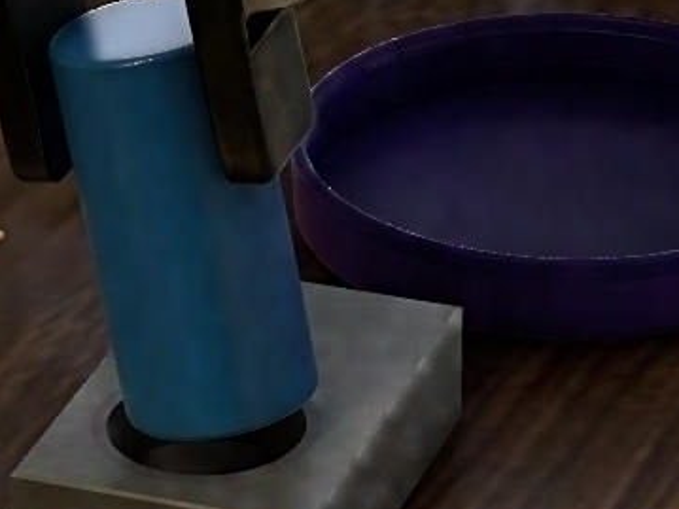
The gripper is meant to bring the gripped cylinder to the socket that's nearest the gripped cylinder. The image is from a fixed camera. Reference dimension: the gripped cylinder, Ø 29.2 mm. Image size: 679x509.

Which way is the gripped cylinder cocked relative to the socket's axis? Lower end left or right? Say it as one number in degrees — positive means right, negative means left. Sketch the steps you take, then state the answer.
Lower end at (223, 400)
50 mm back along its center line: (159, 89)
If it were straight, that would be at (218, 98)
The difference has a component of 58.9 px left
At about 6.92 px/mm, that's 58.9 / 6.92 = 8.5 mm
Its top leans asin(8.5 / 50) = 10° that way, so its lower end points right
=> 10
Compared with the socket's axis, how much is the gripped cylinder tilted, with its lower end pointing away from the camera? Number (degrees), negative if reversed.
-6
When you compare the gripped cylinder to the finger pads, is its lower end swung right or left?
right
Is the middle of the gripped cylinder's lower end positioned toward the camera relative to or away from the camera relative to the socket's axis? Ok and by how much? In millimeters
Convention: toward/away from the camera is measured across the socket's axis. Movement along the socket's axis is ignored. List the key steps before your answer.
Lower end at (223, 400), socket at (206, 424)
Gap along the axis ≈ 3.9 mm
Pushed straight in, it lands at (224, 422)
Its miss has a component of 1.5 px away from the camera
Scale that way ≈ 3.34 px/mm
Offset = 1.5 / 3.34 = 0.4 mm
=> away, 0.4 mm
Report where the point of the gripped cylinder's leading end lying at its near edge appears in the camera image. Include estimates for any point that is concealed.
(222, 440)
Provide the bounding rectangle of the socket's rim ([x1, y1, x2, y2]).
[106, 375, 305, 475]
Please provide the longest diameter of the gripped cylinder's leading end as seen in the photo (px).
196 px
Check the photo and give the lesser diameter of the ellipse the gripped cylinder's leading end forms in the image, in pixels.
77 px
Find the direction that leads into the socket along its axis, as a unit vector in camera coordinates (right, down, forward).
[0.01, 0.88, 0.48]
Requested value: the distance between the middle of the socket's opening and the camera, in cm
73.0 cm
